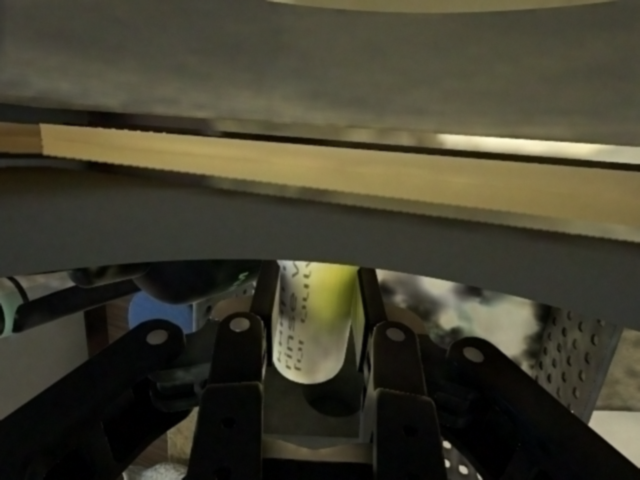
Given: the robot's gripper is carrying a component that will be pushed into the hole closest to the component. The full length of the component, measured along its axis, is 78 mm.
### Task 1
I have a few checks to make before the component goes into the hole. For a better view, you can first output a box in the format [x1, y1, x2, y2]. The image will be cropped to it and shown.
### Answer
[180, 240, 410, 470]
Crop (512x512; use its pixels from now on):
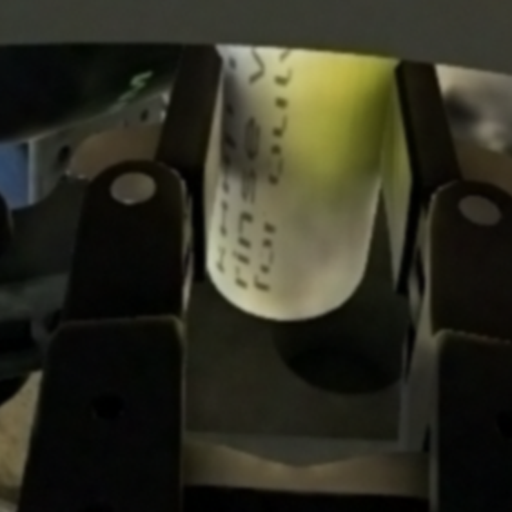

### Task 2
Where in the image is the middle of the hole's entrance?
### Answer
(345, 325)

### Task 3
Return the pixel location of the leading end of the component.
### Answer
(284, 265)

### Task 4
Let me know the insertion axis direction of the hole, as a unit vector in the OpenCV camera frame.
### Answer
[-0.07, 0.83, 0.55]

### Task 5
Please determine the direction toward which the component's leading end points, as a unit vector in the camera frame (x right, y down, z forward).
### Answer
[-0.08, 0.87, 0.48]

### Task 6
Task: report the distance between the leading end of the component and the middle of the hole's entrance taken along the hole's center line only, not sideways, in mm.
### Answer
22 mm

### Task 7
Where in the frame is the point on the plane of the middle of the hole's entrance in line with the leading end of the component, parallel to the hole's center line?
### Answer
(279, 331)

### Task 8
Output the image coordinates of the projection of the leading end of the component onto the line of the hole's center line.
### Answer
(356, 260)

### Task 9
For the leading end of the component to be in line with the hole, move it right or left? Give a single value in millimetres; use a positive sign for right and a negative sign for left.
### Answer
14

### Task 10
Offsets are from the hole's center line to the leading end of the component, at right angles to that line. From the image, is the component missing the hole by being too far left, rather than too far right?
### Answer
Yes

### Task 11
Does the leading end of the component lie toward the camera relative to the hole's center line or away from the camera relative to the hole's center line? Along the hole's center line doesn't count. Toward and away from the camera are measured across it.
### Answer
Toward

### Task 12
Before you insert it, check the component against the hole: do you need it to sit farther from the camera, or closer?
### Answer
Farther

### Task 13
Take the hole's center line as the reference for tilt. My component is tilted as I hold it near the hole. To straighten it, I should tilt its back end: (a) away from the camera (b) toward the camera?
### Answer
b

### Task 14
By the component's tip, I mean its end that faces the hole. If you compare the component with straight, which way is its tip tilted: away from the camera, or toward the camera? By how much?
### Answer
Toward the camera, 4 degrees
